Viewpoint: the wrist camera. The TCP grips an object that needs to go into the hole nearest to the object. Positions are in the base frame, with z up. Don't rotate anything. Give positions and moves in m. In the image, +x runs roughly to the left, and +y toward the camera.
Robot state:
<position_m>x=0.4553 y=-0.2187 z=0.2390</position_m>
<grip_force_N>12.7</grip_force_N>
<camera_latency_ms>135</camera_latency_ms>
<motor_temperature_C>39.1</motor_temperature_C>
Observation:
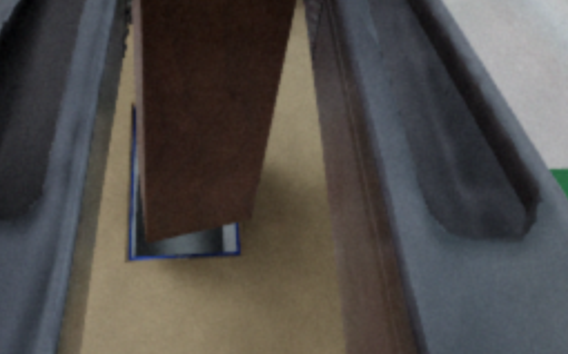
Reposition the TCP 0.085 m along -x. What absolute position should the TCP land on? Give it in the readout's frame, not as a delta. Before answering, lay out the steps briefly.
Now at x=0.4553 y=-0.2187 z=0.2390
Move by x=-0.0850 y=0.0000 z=0.0000
x: 0.4553 - 0.0850 = 0.3703
y: -0.2187 + 0.0000 = -0.2187
z: 0.2390 + 0.0000 = 0.2390
Answer: x=0.3703 y=-0.2187 z=0.2390
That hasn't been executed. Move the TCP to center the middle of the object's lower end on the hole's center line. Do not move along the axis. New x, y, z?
x=0.4565 y=-0.2222 z=0.2390
